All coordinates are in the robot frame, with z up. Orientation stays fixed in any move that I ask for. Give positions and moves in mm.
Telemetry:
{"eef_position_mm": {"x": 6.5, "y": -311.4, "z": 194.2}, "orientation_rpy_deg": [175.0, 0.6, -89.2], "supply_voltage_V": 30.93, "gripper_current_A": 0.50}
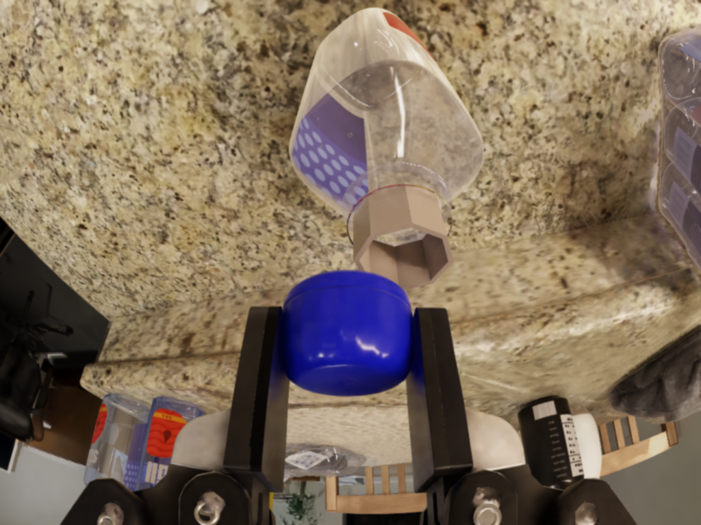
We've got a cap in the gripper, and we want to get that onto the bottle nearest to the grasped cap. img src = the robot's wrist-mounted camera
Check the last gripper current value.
0.50 A

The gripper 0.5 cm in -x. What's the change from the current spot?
{"x": -5.0, "y": 0.0, "z": 0.0}
